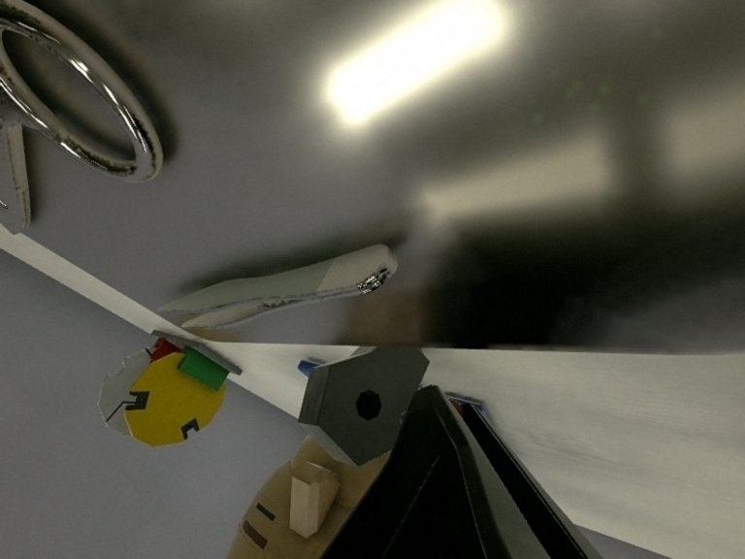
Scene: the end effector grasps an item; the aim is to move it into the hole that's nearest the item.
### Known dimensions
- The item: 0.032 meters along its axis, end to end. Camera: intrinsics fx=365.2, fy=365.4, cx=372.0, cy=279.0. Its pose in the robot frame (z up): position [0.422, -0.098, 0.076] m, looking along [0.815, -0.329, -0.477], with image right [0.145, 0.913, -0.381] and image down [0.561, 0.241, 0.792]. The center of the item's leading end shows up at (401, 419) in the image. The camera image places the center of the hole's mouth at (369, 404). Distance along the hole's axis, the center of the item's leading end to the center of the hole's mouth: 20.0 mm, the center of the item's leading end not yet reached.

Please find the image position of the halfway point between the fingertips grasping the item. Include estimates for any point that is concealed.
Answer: (463, 396)
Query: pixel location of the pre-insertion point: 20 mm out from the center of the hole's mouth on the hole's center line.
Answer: (391, 405)
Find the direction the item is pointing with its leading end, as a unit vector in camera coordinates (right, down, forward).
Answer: [-0.49, 0.34, 0.81]
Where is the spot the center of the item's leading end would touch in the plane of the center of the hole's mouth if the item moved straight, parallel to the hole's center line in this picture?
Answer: (377, 417)
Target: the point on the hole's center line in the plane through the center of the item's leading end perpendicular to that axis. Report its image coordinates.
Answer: (391, 405)
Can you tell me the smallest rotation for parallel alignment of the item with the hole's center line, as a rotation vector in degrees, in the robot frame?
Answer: [3, 3, -1]
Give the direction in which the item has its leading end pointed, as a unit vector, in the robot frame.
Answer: [0.77, -0.63, 0.07]
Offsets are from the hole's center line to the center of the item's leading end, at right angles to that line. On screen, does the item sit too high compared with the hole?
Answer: No
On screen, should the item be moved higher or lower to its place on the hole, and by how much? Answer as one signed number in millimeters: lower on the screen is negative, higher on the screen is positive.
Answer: +5.3 mm
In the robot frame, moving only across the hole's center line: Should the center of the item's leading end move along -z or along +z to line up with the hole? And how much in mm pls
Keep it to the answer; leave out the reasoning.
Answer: -z, 3.0 mm
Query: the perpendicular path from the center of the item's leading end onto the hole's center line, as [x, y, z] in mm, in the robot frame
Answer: [-4.3, -5.1, -3.0]
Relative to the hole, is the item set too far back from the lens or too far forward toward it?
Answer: Too far back from the lens, 5.0 mm.
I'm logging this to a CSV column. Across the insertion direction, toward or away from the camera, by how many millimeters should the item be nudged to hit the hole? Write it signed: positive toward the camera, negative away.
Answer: 5.0
